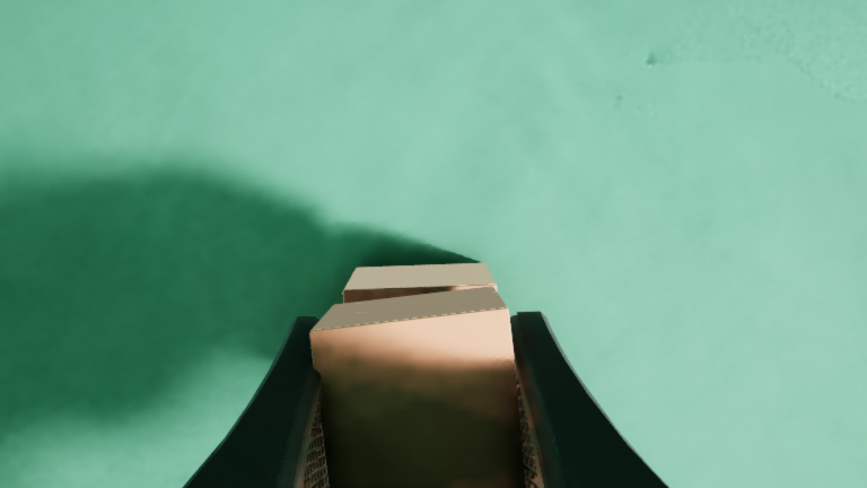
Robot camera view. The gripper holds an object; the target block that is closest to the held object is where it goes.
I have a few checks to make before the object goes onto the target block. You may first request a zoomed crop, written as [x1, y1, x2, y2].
[260, 198, 550, 488]
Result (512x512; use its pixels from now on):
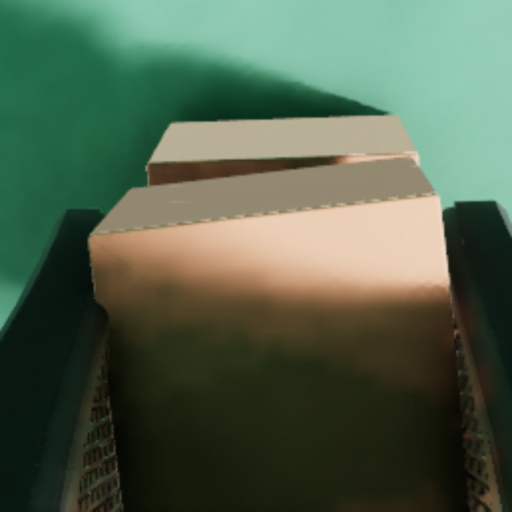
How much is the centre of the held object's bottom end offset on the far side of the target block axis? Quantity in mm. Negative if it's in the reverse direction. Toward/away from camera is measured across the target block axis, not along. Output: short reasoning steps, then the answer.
Leading end at (286, 307), target block at (287, 285)
Gap along the axis ≈ 8.5 mm
Pushed straight on, it lands at (287, 286)
Its miss has a component of 0.2 px further from the camera
Scale that way ≈ 8.58 px/mm
Offset = 0.2 / 8.58 = 0.0 mm
So: 0.0
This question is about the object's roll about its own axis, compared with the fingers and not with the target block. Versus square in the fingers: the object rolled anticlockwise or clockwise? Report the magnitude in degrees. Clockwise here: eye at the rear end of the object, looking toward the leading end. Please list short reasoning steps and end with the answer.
Across its leading end, its midline runs from (145, 323) to (428, 290)
Square in the fingers, that would run from (144, 310) to (429, 304)
So it's rolled about 5° anticlockwise
So: 5° anticlockwise
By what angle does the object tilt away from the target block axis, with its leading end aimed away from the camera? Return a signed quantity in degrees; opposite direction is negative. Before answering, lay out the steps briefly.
If it were straight, the object would be seen about 16° from end-on
It's seen about 13° from end-on
Its rear end leans 16 - 13 = 3° nearer to the camera, so its leading end points further from the camera
So: 3
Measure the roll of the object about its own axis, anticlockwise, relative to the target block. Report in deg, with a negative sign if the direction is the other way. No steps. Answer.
5
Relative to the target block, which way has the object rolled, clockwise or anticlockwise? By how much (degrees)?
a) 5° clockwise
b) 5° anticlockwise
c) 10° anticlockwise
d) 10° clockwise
b
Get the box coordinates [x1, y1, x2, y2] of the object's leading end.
[128, 154, 443, 457]
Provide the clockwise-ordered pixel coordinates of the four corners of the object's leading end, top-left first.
(128, 188), (413, 154), (443, 425), (162, 457)
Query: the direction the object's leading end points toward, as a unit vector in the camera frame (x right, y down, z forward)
[0.00, -0.06, 1.00]
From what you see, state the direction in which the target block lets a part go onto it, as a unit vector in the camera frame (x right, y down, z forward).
[-0.01, -0.12, 0.99]
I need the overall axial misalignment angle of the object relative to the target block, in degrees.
4
